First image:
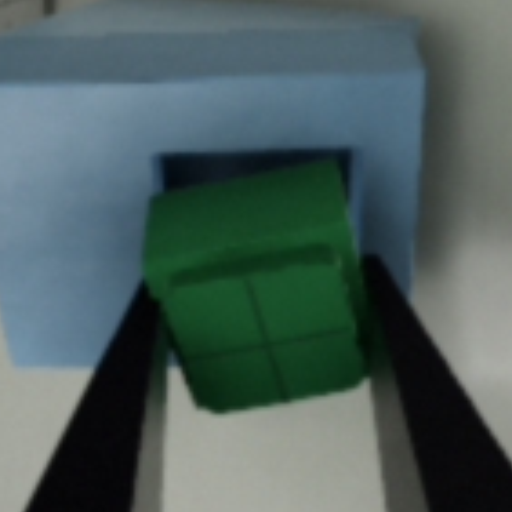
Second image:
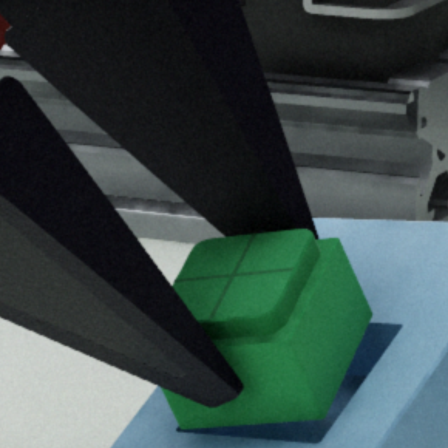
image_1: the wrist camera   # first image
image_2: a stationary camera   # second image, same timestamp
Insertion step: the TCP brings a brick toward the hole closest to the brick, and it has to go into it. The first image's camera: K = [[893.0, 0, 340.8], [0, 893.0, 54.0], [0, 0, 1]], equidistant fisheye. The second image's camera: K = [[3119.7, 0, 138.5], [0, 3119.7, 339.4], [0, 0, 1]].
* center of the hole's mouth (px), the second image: (289, 378)
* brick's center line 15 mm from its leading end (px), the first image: (265, 307)
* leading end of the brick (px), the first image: (262, 253)
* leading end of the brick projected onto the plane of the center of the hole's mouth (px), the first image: (262, 246)
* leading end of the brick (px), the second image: (277, 371)
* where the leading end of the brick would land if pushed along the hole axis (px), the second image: (281, 378)

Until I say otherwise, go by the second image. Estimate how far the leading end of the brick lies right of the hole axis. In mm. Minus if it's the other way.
-2

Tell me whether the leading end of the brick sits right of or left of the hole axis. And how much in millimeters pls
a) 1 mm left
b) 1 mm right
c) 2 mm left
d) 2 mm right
c
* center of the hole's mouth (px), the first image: (259, 238)

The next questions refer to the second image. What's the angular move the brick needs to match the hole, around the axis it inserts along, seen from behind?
11.4 degrees clockwise

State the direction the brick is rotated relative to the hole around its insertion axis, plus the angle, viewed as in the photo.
counterclockwise, 11.4°
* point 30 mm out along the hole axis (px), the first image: (266, 355)
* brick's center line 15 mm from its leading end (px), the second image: (249, 311)
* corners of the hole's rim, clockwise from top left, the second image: (261, 316), (404, 324), (319, 444), (174, 431)

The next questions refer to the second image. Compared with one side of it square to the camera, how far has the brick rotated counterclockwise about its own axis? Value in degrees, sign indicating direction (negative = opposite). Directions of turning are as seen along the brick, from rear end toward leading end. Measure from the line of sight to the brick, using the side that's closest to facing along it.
-34.0

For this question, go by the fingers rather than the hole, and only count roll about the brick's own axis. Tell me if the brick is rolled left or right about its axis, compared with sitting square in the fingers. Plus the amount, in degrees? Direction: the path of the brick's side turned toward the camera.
12.7° right
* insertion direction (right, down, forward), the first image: [-0.11, -0.39, 0.91]
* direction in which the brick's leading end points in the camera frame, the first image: [-0.10, -0.39, 0.92]
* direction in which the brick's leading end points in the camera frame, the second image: [0.38, 0.76, 0.52]

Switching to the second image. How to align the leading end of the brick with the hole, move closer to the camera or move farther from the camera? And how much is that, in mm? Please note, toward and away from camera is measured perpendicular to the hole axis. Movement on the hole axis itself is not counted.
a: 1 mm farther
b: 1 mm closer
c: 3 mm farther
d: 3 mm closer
b
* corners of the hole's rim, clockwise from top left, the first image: (150, 153), (362, 146), (357, 311), (167, 318)
